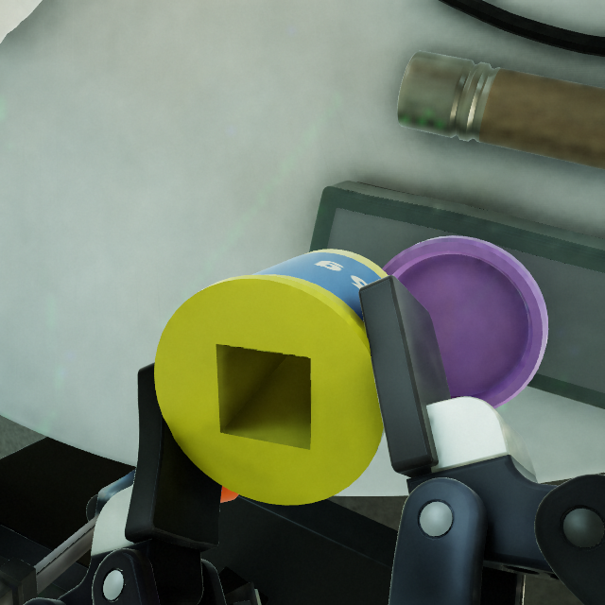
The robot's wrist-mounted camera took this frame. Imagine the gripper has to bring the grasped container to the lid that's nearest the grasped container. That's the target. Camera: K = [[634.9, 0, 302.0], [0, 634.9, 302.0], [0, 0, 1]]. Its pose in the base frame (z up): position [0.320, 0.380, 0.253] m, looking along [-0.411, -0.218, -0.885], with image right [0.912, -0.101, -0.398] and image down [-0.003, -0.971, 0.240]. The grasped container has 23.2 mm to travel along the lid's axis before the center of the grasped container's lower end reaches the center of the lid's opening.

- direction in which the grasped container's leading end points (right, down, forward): [0.32, -0.32, 0.89]
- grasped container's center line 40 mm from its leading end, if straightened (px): (265, 372)
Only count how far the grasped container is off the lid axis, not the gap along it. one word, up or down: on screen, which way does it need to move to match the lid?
down
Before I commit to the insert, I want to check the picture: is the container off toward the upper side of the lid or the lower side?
It's off toward the upper side in the picture.
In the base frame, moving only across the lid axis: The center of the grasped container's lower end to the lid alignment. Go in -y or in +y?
-y
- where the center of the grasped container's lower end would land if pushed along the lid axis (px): (364, 298)
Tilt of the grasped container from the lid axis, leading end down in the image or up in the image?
up
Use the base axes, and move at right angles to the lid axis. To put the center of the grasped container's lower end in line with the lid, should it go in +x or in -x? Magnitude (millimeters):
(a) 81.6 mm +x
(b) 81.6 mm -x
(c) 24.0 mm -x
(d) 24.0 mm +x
d
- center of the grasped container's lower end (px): (335, 319)
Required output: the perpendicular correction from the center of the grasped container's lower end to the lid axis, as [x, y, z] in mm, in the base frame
[24.0, -9.4, 0.0]
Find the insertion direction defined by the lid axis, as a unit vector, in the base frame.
[0.00, 0.00, -1.00]
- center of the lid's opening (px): (449, 331)
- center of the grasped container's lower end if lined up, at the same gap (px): (430, 357)
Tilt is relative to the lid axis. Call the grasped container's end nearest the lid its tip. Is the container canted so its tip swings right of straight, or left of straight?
Left
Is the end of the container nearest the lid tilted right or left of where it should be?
left
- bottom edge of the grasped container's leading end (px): (336, 386)
